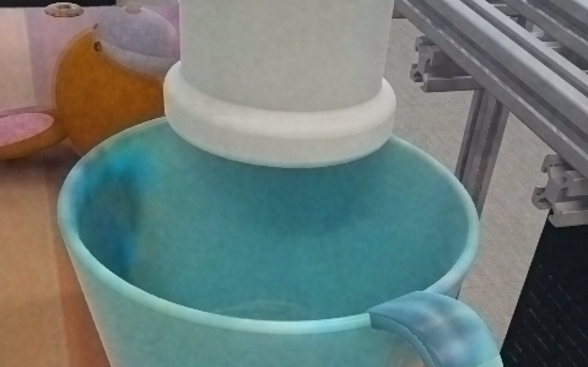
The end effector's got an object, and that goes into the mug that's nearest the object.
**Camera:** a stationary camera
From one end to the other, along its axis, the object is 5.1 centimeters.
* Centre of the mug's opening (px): (273, 194)
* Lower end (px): (279, 120)
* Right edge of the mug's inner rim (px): (466, 208)
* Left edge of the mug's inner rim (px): (74, 181)
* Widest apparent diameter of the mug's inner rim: 398 px
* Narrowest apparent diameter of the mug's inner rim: 206 px
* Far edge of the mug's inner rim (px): (278, 110)
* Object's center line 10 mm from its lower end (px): (284, 39)
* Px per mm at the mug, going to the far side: 3.6
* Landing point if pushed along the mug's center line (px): (275, 195)
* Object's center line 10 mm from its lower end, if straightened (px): (283, 41)
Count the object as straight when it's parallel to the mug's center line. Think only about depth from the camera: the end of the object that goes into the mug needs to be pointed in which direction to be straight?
Away from the camera
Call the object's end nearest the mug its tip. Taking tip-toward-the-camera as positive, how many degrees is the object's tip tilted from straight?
3 degrees
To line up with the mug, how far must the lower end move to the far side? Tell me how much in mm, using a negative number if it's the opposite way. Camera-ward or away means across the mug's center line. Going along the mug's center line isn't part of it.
0.0
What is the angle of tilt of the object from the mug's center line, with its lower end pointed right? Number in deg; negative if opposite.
0
